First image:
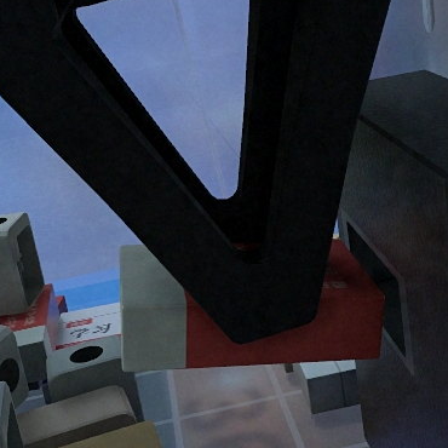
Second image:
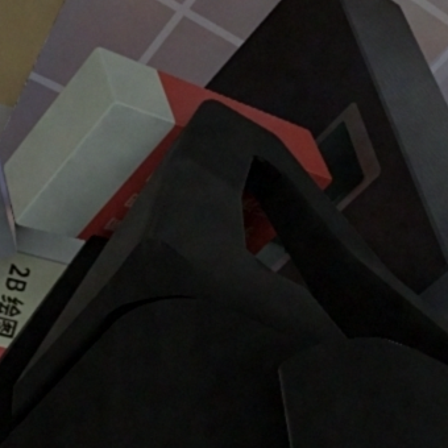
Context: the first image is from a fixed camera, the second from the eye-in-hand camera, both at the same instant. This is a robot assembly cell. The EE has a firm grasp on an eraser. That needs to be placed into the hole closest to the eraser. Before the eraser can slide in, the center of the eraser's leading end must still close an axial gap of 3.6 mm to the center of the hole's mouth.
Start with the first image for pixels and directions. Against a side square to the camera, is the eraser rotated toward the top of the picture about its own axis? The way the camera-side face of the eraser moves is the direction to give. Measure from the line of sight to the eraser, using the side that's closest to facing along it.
no
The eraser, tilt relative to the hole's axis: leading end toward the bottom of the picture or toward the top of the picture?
down
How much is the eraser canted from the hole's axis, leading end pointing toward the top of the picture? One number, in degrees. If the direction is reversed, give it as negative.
-9
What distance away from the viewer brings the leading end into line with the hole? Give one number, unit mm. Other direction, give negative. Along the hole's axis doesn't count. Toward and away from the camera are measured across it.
+2.0
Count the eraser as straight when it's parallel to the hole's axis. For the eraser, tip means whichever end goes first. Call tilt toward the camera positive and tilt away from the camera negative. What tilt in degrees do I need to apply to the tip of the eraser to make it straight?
+5°
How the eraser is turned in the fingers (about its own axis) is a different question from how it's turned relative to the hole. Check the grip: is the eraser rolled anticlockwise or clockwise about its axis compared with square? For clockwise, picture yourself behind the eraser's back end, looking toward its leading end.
clockwise
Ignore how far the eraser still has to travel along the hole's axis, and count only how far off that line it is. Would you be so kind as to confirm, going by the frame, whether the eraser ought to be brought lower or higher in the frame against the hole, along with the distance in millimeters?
Higher, 1.3 mm
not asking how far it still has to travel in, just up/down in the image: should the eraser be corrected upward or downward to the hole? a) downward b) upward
b
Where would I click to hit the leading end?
(359, 293)
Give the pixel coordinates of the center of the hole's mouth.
(373, 283)
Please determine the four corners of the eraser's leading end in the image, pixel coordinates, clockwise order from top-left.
(340, 237), (386, 295), (381, 360), (337, 292)
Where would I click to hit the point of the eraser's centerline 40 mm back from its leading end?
(143, 302)
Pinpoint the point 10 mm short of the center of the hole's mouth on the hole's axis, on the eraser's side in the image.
(322, 294)
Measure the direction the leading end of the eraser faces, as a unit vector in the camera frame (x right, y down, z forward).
[0.99, -0.01, 0.14]
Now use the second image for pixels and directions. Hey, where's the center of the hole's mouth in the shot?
(296, 204)
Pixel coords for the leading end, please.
(272, 204)
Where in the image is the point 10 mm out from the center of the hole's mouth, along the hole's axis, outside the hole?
(252, 183)
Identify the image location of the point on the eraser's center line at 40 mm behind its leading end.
(77, 143)
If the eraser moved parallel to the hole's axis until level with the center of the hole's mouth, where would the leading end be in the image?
(287, 212)
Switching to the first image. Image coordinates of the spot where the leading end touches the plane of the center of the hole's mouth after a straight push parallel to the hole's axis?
(378, 290)
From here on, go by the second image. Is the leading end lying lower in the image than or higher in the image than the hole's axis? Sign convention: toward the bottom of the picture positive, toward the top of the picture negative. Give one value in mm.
+1.9
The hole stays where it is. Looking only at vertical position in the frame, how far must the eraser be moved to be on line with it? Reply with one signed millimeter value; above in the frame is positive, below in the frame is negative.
+1.9 mm
